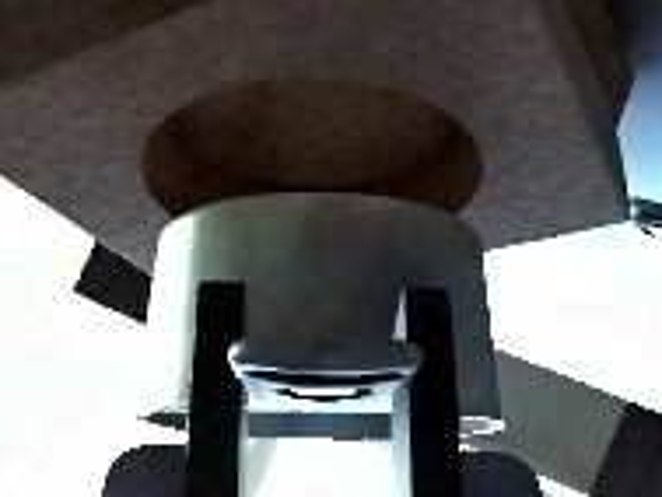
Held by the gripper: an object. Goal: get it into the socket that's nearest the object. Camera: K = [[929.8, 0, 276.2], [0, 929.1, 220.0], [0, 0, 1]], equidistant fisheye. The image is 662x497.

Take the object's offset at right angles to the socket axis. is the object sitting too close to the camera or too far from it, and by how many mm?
too far from the camera, 7.8 mm
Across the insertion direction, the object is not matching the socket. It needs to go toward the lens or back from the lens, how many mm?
Toward the lens, 7.8 mm.
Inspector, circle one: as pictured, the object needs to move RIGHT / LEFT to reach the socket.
Left
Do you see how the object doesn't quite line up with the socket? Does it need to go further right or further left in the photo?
It needs to go further left.
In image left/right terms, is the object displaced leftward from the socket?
No
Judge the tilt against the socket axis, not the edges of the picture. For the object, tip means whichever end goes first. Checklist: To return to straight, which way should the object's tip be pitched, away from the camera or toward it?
The tip should be pitched 11° away from the camera.
